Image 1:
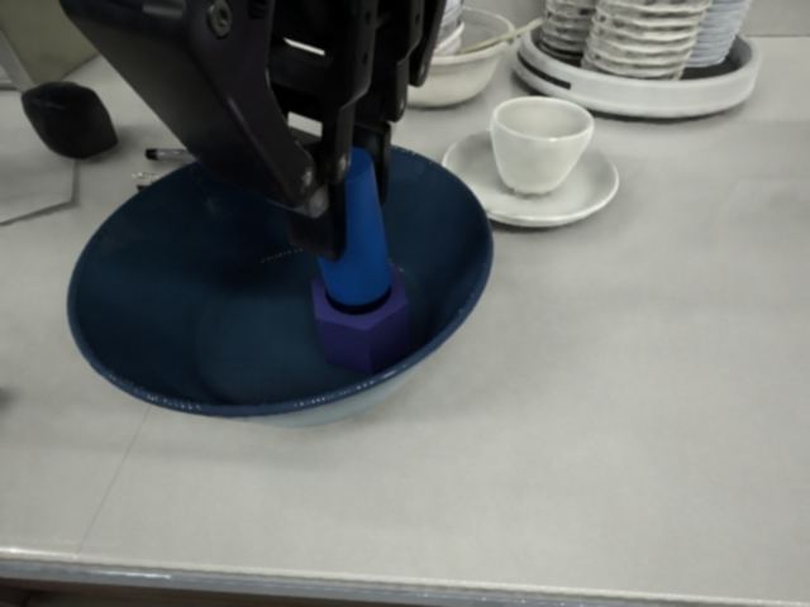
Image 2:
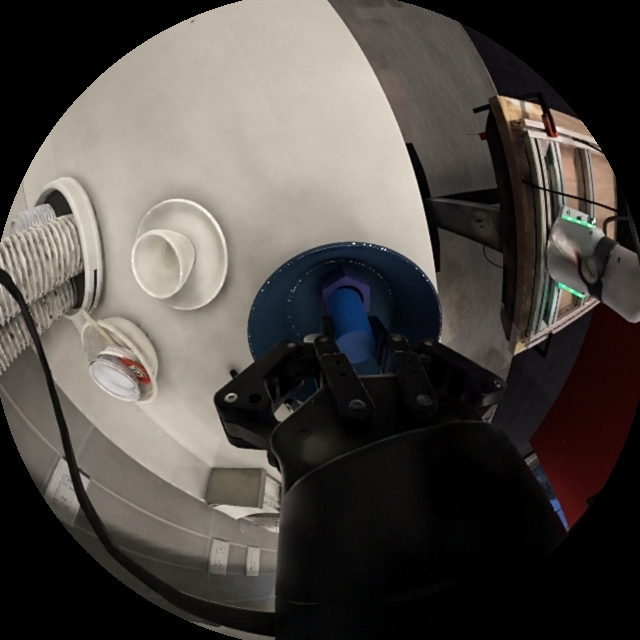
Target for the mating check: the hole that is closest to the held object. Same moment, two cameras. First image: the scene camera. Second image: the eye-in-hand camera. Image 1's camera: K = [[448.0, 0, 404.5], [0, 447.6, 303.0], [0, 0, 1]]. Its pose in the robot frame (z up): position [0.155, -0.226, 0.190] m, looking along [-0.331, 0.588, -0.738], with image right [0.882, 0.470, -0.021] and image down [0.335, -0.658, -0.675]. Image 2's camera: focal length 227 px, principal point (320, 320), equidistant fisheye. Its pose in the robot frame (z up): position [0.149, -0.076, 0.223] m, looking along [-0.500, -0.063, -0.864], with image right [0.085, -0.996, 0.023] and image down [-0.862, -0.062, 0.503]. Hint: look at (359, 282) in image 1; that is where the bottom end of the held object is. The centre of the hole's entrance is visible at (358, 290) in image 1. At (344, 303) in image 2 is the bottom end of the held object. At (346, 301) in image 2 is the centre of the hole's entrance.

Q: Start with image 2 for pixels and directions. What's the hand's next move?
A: Swing the held object's tail end 4° toward the viewer, pivoting on its leading end. Shift the held object 3 mm to the right. Then push it straight in.

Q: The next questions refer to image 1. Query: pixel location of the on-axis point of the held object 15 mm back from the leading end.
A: (353, 257)

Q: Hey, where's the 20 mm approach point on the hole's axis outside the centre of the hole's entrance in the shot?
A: (353, 257)

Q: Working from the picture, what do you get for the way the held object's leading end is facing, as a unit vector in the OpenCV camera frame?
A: [0.10, 0.69, 0.71]

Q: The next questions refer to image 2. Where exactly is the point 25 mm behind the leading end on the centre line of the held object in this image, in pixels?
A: (347, 319)

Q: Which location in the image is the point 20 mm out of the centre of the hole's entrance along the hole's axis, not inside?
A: (349, 311)

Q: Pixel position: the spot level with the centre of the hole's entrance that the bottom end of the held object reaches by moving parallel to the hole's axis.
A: (343, 301)

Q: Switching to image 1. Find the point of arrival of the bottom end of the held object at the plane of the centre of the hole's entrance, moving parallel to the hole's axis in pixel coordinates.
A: (359, 286)

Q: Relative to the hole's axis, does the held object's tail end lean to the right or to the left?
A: left

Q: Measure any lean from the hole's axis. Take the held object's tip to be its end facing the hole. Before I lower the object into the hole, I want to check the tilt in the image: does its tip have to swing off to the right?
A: No
